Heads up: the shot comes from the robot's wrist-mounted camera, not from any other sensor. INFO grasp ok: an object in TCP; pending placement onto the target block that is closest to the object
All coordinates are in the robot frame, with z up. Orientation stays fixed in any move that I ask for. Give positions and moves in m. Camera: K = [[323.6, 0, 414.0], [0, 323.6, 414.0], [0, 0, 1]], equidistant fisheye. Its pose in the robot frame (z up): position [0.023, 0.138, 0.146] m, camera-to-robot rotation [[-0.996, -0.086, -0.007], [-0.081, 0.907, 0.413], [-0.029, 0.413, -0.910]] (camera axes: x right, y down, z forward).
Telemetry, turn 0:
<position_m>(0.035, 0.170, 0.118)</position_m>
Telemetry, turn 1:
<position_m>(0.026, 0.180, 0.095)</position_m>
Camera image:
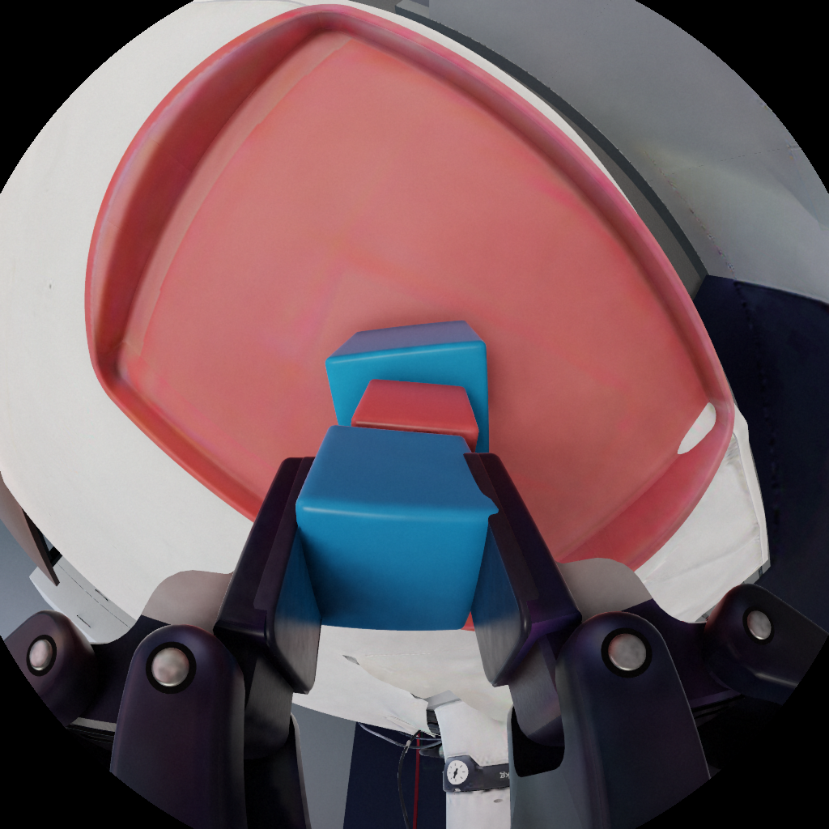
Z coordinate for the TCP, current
0.095

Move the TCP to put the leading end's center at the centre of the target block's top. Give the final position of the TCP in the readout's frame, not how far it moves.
(0.022, 0.180, 0.090)
